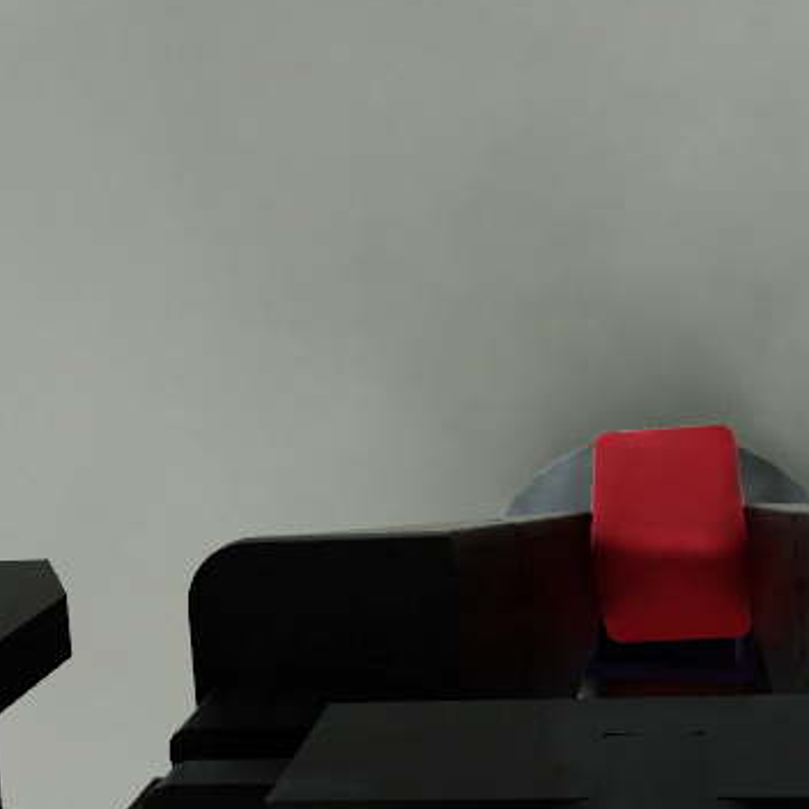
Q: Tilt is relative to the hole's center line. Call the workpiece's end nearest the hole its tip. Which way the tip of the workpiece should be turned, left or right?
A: It should be turned to the left.
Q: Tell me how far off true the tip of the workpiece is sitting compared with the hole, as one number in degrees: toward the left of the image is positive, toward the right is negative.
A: -5°
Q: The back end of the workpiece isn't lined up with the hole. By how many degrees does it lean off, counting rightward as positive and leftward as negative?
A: -5°
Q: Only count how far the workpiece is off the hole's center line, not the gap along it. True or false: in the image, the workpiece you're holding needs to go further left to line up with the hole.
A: True
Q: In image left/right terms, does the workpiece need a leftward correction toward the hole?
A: Yes
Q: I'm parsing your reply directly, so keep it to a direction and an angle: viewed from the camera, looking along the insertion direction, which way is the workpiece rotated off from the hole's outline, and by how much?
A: counterclockwise 3°
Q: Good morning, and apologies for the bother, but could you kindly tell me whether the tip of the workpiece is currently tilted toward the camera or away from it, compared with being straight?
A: Toward
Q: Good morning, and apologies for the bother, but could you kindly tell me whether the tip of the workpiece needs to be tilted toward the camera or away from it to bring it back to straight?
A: Away
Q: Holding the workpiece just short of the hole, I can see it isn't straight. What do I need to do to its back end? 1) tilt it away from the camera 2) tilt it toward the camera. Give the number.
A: 2
